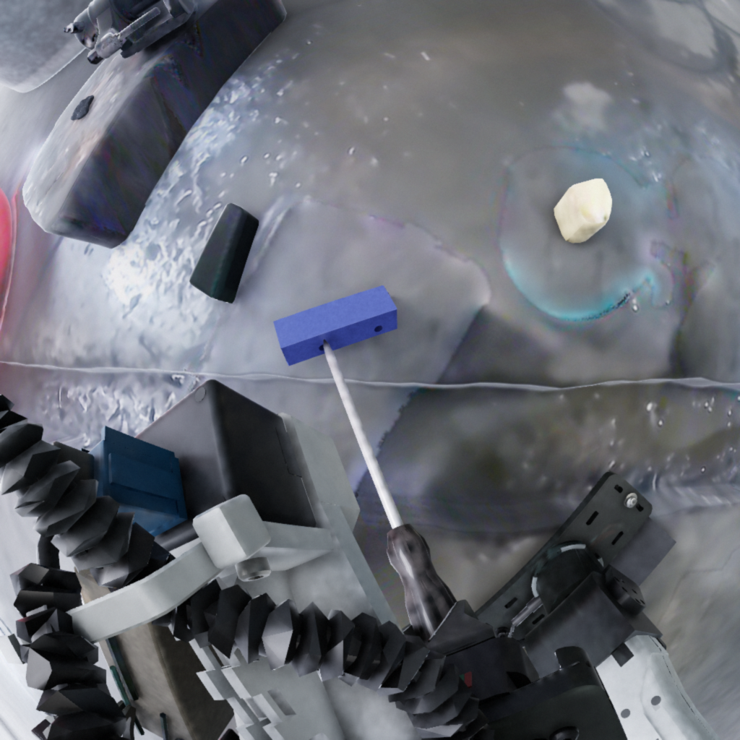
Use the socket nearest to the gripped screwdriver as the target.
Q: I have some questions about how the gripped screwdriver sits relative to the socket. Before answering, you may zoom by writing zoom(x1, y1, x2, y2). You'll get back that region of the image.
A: zoom(270, 300, 370, 400)
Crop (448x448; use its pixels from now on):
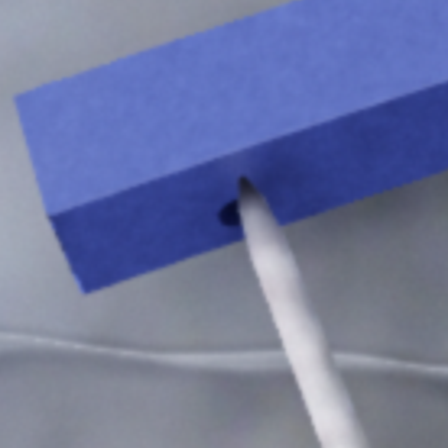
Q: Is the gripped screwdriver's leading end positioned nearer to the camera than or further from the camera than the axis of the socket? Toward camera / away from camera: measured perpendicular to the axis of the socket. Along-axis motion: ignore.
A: nearer
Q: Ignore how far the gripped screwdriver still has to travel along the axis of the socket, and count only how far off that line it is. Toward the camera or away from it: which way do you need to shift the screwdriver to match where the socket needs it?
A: Away
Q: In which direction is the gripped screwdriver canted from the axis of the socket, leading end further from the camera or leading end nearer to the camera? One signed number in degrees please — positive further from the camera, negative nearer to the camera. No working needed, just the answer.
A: 9
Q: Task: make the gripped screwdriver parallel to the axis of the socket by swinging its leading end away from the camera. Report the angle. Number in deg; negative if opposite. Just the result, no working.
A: -9
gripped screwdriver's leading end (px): (242, 179)
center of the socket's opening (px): (238, 212)
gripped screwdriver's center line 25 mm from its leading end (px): (284, 287)
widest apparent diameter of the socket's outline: 42 px
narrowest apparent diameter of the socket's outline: 25 px
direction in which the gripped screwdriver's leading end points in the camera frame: [-0.33, -0.69, 0.65]
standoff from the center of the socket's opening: 0.8 mm
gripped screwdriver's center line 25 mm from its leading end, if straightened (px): (291, 302)
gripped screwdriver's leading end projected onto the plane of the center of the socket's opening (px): (241, 175)
